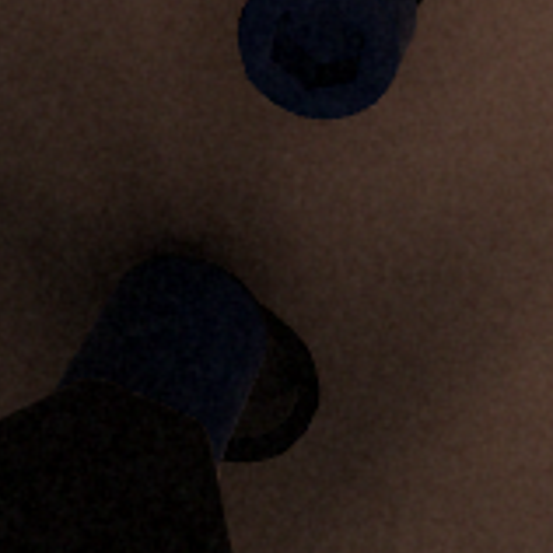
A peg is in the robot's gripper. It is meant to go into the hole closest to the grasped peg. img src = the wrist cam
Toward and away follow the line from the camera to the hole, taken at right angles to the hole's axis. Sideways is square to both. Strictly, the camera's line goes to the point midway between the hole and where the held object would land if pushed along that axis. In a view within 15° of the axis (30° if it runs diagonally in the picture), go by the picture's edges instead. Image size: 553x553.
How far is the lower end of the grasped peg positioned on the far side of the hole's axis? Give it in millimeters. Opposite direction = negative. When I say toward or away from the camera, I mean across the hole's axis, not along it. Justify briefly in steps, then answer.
Leading end at [189, 323], hole at [216, 377]
Gap along the axis ≈ 4.9 mm
Pushed straight in, it lands at [204, 296]
Its miss has a component of 65.5 px to the near side
Scale that way ≈ 7.73 px/mm
Offset = 65.5 / 7.73 = 8.5 mm
So: -8.5
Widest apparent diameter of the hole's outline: 166 px
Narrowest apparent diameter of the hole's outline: 128 px
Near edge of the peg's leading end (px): [220, 262]
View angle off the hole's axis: 39°
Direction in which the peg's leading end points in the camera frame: [0.27, -0.51, 0.82]
